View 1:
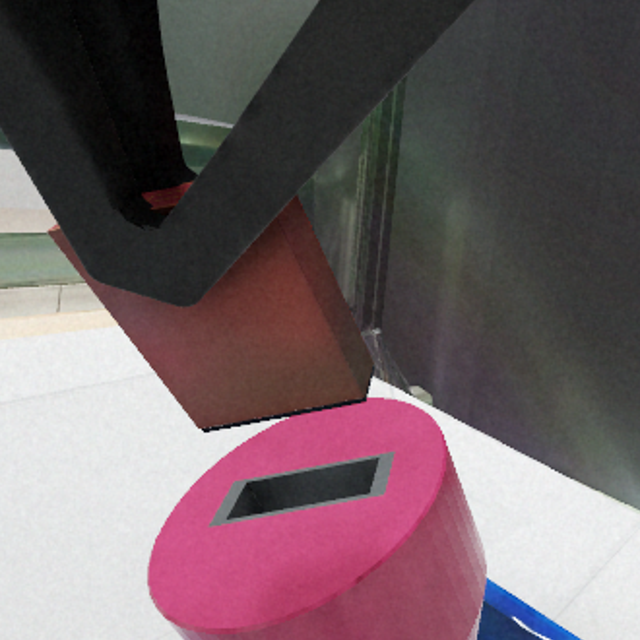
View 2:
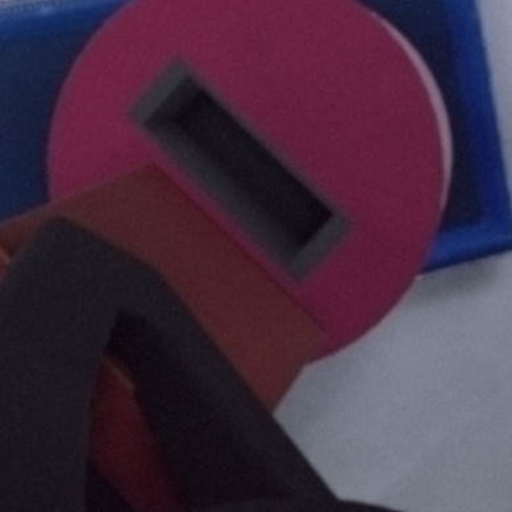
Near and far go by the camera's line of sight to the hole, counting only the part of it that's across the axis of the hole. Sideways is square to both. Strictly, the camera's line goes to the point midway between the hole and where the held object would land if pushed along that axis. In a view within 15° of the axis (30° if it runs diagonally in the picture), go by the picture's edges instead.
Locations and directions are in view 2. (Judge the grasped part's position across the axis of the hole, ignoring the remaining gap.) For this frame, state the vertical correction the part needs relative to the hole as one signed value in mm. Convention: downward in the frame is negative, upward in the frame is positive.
+11 mm

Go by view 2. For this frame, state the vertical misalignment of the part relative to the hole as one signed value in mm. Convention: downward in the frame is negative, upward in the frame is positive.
-11 mm

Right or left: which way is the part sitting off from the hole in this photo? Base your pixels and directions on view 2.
right

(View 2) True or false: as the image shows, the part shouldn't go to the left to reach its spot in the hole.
False

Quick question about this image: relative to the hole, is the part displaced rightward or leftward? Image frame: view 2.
It's displaced rightward.

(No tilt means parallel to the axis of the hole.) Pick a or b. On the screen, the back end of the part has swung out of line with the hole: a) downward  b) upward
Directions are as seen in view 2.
a

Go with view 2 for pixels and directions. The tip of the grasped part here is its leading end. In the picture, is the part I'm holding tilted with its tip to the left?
No

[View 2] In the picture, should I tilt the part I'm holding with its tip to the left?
Yes

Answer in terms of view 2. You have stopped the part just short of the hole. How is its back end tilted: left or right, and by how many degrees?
Left, 4°
